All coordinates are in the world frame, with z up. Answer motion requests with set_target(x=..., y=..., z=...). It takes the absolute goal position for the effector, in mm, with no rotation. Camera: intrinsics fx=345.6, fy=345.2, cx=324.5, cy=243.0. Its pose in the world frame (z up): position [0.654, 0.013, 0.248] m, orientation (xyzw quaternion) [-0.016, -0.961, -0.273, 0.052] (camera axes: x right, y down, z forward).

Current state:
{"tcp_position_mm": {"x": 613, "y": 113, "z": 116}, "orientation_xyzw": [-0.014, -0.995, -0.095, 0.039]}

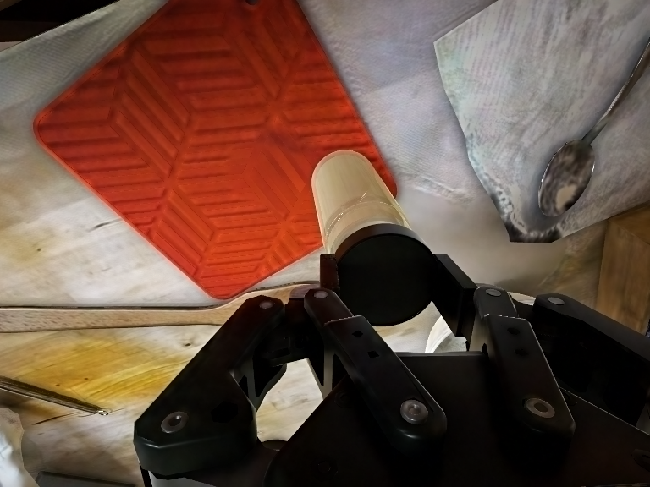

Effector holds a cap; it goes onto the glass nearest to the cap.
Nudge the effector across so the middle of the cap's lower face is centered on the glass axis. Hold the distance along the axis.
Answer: set_target(x=615, y=110, z=116)
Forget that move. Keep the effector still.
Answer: set_target(x=613, y=113, z=116)
